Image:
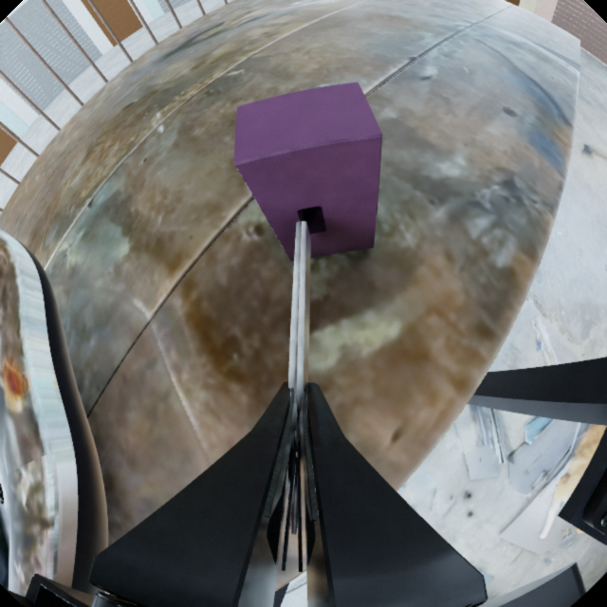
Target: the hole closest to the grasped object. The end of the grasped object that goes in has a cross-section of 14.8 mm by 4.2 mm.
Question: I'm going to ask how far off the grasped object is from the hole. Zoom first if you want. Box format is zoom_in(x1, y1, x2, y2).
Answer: zoom_in(220, 190, 410, 380)
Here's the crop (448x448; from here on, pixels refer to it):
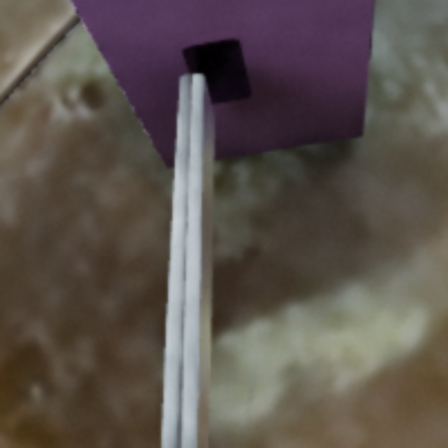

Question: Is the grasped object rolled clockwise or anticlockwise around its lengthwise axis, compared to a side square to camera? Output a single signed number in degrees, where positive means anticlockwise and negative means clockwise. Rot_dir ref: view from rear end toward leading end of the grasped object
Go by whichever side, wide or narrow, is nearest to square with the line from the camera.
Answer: 9

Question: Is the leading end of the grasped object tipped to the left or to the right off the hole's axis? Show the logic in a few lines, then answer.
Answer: Leading end at (198, 94)
50 mm back along its center line: (187, 396)
If it were straight, that would be at (235, 394)
The difference has a component of 47.4 px to the left
At about 6.82 px/mm, that's 47.4 / 6.82 = 7.0 mm
Its rear end leans asin(7.0 / 50) = 8° that way, so its leading end points to the right
Answer: Right
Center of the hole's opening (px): (219, 74)
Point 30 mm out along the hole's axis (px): (242, 238)
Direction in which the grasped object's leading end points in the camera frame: [0.03, -0.96, 0.26]
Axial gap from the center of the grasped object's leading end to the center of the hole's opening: 3.7 mm
